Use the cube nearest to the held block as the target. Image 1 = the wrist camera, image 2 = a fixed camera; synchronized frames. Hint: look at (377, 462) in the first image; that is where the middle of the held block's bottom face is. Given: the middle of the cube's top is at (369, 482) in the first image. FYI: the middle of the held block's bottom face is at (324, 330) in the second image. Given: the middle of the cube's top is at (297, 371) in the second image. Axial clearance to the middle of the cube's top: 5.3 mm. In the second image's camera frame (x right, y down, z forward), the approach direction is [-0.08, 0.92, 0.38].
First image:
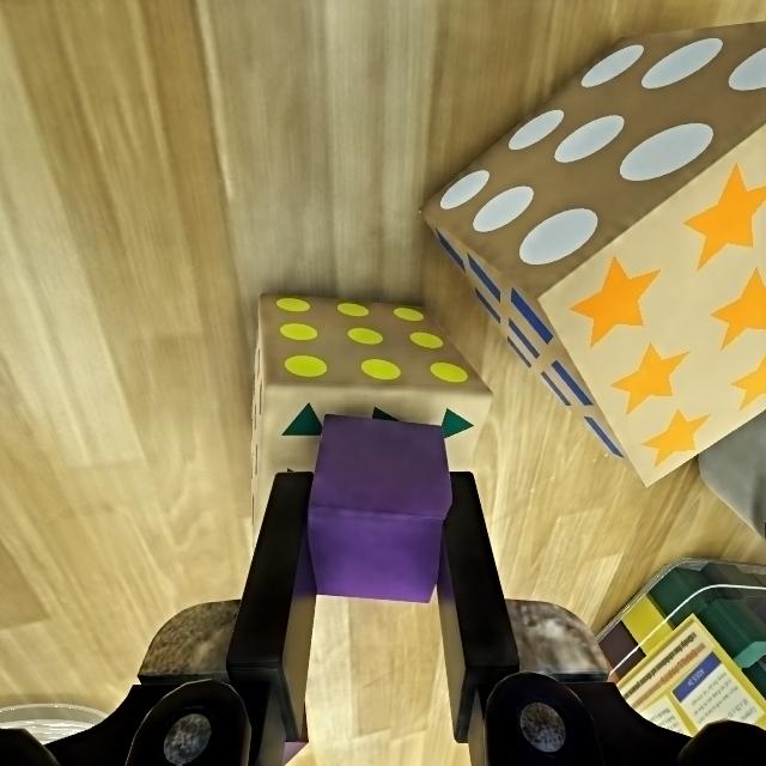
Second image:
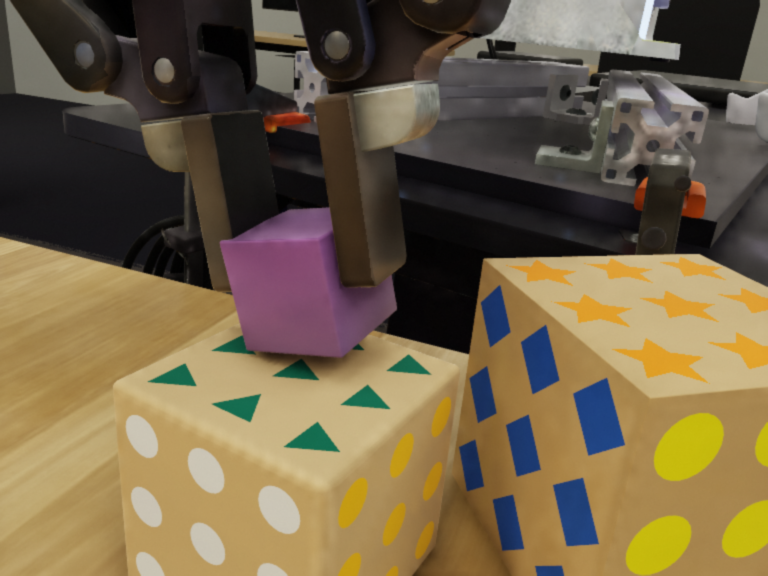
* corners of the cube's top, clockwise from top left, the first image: (265, 388), (497, 394), (441, 547), (252, 562)
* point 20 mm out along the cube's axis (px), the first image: (389, 547)
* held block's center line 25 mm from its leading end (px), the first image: (374, 559)
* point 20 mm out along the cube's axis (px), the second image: (301, 285)
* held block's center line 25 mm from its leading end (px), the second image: (302, 223)
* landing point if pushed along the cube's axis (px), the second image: (323, 350)
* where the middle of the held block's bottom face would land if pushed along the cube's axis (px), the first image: (372, 447)

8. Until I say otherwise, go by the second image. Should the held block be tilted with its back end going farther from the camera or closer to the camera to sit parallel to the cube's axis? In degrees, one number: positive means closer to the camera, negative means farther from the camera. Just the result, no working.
4

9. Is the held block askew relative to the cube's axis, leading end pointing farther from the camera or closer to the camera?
closer

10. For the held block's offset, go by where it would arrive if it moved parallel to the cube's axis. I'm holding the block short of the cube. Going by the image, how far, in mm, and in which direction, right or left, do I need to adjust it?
5.4 mm, left

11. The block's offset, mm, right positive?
5.4 mm

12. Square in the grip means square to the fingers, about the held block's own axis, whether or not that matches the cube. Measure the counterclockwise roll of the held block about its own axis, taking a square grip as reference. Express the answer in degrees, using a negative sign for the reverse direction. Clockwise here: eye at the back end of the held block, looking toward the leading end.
-8

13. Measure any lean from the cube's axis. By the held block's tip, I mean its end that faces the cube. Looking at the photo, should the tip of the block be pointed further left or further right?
It should be pointed further left.

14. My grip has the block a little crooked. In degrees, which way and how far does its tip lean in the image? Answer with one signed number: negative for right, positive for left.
-14°

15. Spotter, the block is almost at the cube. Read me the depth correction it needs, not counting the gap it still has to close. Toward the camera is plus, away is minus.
+9.8 mm

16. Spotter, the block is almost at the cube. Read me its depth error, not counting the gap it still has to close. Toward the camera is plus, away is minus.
-9.8 mm

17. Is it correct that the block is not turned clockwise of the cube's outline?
Yes

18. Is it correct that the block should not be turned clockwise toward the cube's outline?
No
